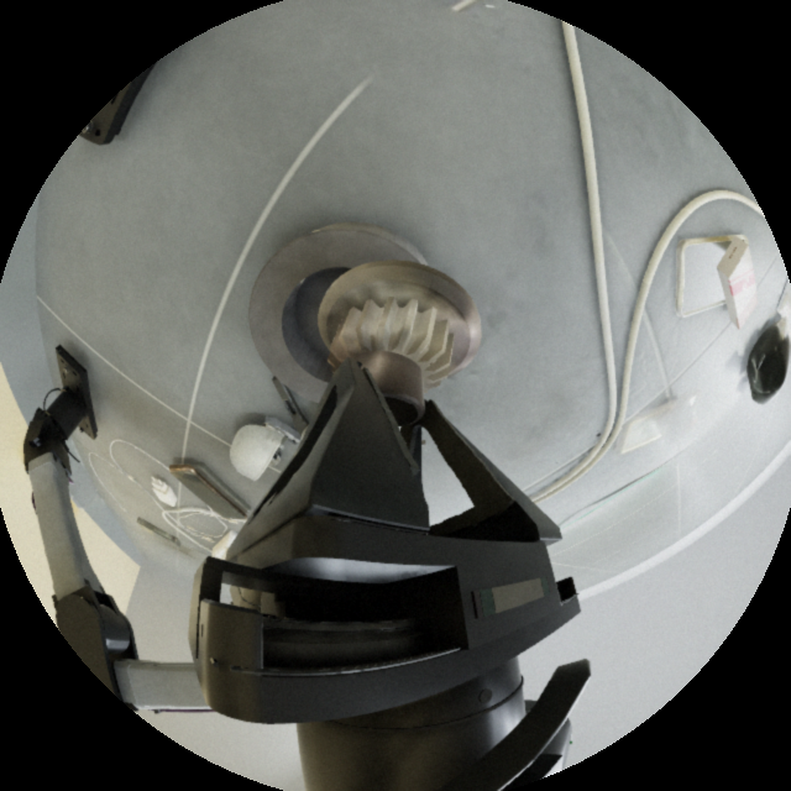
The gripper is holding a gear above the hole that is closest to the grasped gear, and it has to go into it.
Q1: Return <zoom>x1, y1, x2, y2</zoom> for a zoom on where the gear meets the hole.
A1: <zoom>200, 140, 620, 560</zoom>
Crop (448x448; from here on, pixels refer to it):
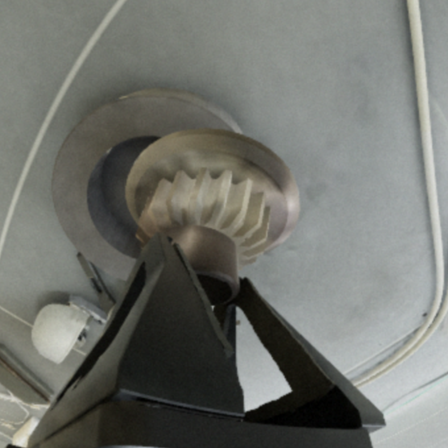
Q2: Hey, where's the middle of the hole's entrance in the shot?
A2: [150, 205]
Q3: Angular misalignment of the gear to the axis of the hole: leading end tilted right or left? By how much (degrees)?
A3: 1 deg right
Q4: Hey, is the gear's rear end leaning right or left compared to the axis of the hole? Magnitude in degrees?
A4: 1 deg left
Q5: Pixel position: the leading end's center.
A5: [211, 202]
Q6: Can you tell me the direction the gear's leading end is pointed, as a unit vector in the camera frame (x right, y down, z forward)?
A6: [0.14, -0.85, 0.50]
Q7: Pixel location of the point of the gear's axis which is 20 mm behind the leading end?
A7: [205, 236]
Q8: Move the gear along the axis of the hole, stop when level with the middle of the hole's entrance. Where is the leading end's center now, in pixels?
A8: [212, 176]
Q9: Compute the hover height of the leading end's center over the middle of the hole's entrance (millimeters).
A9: 33.5
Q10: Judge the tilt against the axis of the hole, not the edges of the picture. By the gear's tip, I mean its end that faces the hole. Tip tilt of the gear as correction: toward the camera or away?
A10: As correction, the tip should be tilted 21° away from the camera.
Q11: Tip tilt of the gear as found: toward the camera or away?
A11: As found, the tip is tilted 21° toward the camera.
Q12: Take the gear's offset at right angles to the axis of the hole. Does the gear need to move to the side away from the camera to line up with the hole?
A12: Yes
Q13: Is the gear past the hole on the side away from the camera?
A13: No
